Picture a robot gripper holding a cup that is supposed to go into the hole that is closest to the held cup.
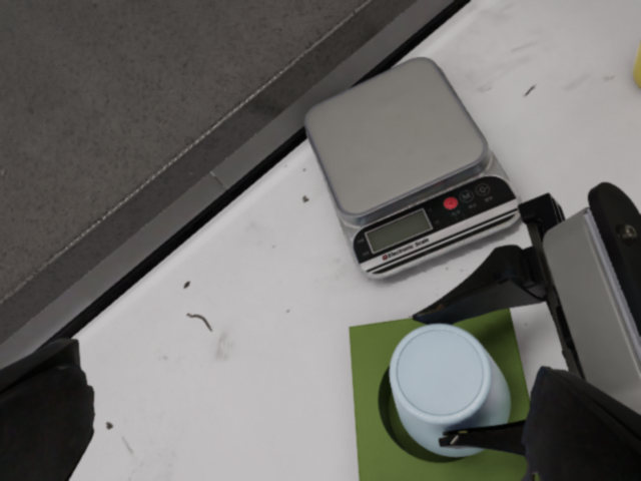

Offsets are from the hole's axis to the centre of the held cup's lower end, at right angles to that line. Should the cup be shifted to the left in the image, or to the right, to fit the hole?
It should be shifted to the left.
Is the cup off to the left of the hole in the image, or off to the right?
It's off to the right.
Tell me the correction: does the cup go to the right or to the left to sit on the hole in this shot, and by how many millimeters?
To the left, 10.5 millimeters
